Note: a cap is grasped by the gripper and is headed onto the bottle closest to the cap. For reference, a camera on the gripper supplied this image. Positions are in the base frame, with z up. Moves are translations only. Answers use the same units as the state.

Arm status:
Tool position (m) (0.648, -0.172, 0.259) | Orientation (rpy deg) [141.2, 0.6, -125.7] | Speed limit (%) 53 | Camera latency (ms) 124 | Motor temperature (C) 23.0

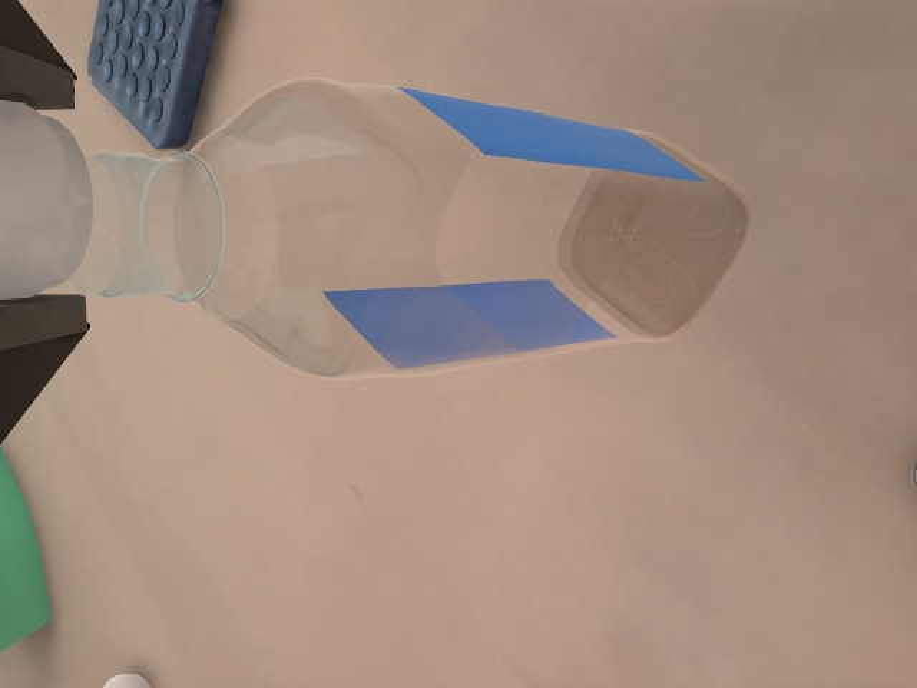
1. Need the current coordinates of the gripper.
(0.648, -0.172, 0.259)
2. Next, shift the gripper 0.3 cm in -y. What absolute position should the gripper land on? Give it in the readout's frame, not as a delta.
(0.648, -0.175, 0.259)
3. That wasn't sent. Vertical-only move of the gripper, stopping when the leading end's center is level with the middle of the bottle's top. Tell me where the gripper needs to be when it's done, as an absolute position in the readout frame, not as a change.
(0.648, -0.172, 0.250)
